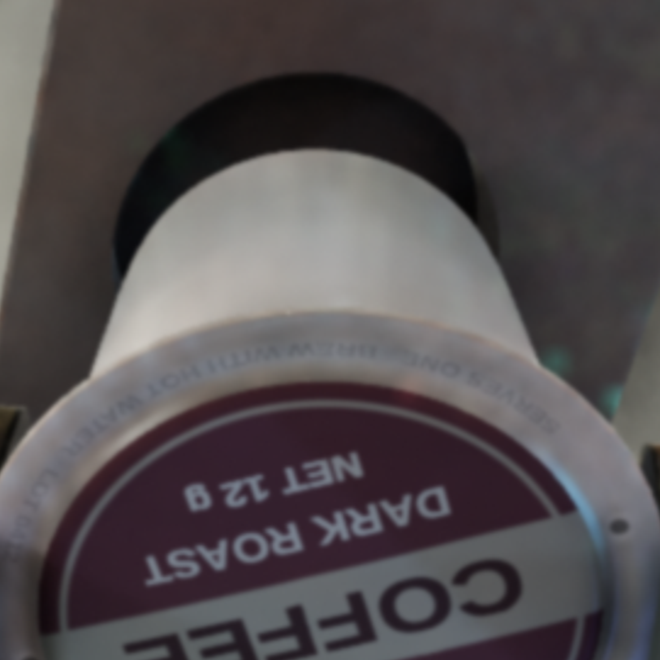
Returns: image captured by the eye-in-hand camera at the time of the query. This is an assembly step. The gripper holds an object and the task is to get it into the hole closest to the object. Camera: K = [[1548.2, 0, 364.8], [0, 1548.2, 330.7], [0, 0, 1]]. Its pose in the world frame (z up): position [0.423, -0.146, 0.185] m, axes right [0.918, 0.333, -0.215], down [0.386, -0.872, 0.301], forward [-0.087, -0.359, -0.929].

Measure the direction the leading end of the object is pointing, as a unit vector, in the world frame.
[-0.30, 0.09, -0.95]
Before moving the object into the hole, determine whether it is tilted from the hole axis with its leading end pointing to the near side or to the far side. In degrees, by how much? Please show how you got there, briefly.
If it were straight, the object would be seen about 26° from end-on
It's seen about 29° from end-on
Its back end leans 29 - 26 = 3° to the far side, so its leading end points to the near side
=> near side, 3°
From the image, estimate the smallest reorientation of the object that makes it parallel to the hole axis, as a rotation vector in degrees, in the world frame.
[-5, 5, 2]
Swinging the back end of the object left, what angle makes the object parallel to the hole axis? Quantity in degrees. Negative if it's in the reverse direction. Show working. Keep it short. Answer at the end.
Leading end at (314, 320)
30 mm back along its center line: (318, 497)
If it were straight, that would be at (358, 476)
The difference has a component of 44.6 px left
At about 12.35 px/mm, that's 44.6 / 12.35 = 3.6 mm
Its back end leans asin(3.6 / 30) = 7° that way, so its leading end points right
=> -7
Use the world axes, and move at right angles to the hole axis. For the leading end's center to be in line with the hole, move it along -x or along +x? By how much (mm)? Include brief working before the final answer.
Move right ≈ 1.2 mm, along [0.77, 0.56, -0.32]
Move to the far side ≈ -2.4 mm, along [0.51, -0.83, -0.21]
x: 1.2 × 0.77 + -2.4 × 0.51 = -0.3 mm
=> -x, 0.3 mm
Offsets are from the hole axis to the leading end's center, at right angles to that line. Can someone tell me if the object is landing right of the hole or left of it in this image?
It's landing left of it.
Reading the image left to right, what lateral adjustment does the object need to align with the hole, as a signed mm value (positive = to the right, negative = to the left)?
+1.2 mm
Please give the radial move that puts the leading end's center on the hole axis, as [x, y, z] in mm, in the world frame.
[-0.3, 2.6, 0.1]
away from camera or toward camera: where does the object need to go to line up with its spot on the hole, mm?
toward camera, 2.4 mm
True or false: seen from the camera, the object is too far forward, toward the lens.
False
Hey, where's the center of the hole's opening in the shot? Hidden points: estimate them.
(309, 262)
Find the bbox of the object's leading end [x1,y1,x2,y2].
[123, 143, 502, 477]
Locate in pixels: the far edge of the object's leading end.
(360, 472)
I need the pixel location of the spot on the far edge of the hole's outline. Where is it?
(356, 424)
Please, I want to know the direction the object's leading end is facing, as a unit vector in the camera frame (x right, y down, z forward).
[-0.04, -0.48, 0.87]
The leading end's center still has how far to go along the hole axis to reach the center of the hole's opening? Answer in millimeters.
8.6 mm
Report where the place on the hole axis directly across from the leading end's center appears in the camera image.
(319, 296)
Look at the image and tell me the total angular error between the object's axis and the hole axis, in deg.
7°
